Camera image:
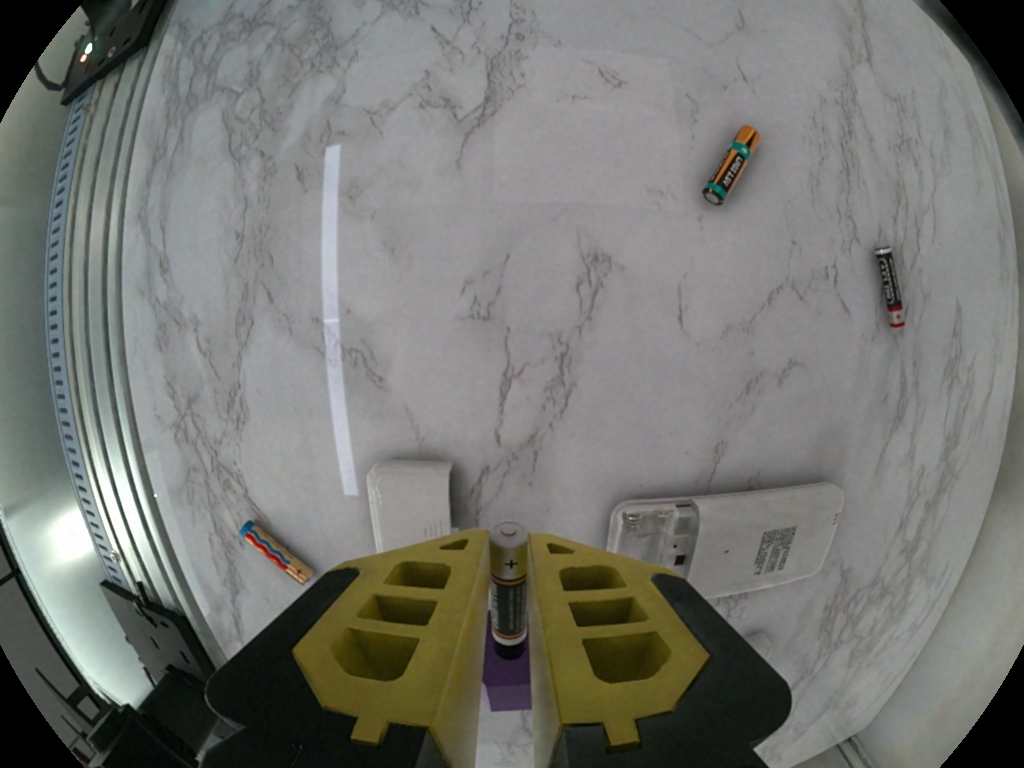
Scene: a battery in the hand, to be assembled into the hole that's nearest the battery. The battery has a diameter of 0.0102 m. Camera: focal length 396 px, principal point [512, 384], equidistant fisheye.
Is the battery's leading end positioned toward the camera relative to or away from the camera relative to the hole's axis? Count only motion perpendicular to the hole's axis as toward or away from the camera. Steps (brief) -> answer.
Leading end at [509, 632], hole at [509, 645]
Gap along the axis ≈ 21.1 mm
Pushed straight in, it lands at [509, 654]
Its miss has a component of 8.7 px toward the camera
Scale that way ≈ 2.51 px/mm
Offset = 8.7 / 2.51 = 3.5 mm
=> toward
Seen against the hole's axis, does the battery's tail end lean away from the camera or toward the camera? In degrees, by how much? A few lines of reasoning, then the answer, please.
If it were straight, the battery would be seen about 22° from end-on
It's seen about 33° from end-on
Its tail end leans 33 - 22 = 11° away from the camera, so its leading end points toward the camera
=> away, 11 deg
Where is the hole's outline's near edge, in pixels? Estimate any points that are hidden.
[509, 660]
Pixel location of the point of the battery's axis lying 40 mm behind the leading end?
[508, 542]
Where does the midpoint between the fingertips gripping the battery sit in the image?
[509, 538]
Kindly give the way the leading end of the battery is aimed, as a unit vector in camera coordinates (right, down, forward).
[0.00, 0.93, 0.36]
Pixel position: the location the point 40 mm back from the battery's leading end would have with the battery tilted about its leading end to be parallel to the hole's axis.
[509, 567]
